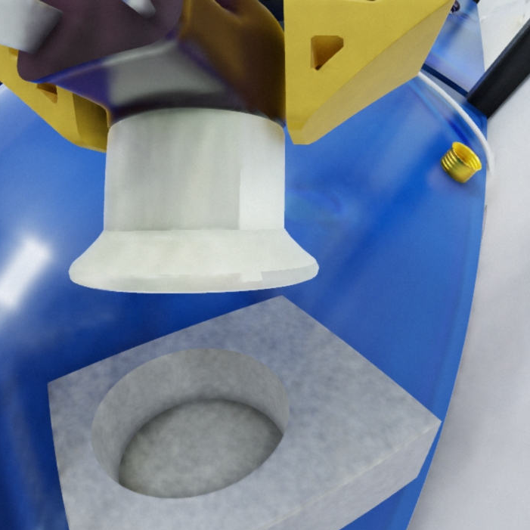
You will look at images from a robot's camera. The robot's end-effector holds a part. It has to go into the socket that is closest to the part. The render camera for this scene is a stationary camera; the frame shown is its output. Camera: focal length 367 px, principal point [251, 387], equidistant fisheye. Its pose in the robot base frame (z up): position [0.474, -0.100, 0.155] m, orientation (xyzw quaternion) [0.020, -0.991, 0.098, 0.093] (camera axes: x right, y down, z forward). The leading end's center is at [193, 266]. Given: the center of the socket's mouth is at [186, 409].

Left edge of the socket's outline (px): [91, 432]
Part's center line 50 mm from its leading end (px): [202, 32]
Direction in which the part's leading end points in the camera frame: [-0.04, 0.88, 0.47]
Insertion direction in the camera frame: [0.08, 0.74, 0.67]
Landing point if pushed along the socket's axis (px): [216, 390]
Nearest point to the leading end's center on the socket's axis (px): [153, 284]
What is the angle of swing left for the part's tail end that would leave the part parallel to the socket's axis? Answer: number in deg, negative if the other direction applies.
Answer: +10
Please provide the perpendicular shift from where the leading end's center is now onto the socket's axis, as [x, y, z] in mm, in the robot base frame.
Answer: [7.3, 5.6, 2.0]
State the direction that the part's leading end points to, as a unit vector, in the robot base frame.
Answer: [-0.09, 0.78, -0.62]
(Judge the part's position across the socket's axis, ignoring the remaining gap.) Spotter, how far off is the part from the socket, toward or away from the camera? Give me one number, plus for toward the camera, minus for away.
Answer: -4.4 mm
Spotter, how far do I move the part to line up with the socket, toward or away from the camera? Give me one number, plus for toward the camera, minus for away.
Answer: +4.4 mm
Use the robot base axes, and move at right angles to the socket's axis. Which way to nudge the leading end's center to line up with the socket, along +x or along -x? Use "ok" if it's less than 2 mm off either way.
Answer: +x
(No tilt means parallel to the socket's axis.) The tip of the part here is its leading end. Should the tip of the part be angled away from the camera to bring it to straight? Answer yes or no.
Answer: yes
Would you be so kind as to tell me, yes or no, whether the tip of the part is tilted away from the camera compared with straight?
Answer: No
